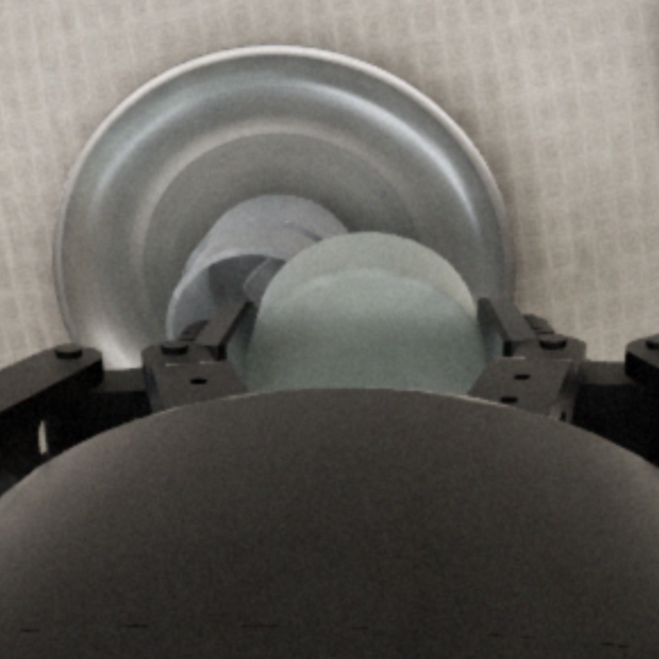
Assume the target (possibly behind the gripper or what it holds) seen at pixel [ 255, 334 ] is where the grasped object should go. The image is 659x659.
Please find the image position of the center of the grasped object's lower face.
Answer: [367, 332]
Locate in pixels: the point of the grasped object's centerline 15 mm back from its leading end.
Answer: [366, 363]
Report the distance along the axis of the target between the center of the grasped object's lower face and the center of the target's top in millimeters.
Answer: 4.0 mm
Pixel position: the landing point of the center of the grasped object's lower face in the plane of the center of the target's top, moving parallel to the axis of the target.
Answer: [367, 326]
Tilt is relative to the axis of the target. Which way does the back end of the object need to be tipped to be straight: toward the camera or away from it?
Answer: The back end needs to be tipped toward the camera.
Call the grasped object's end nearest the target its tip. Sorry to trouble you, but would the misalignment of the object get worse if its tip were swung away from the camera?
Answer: No
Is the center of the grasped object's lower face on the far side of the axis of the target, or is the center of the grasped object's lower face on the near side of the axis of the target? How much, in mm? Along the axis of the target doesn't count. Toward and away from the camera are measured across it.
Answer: near side, 8.2 mm
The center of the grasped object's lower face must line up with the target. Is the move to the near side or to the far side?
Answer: far side
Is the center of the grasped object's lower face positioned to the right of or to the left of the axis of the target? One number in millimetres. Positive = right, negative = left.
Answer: 25.7
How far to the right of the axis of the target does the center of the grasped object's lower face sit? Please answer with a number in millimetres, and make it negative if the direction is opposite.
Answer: 25.7
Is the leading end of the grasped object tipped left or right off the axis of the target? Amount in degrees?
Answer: left, 2 degrees
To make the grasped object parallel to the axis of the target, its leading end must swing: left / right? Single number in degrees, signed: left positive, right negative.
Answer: -2
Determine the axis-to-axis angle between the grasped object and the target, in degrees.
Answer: 6 degrees
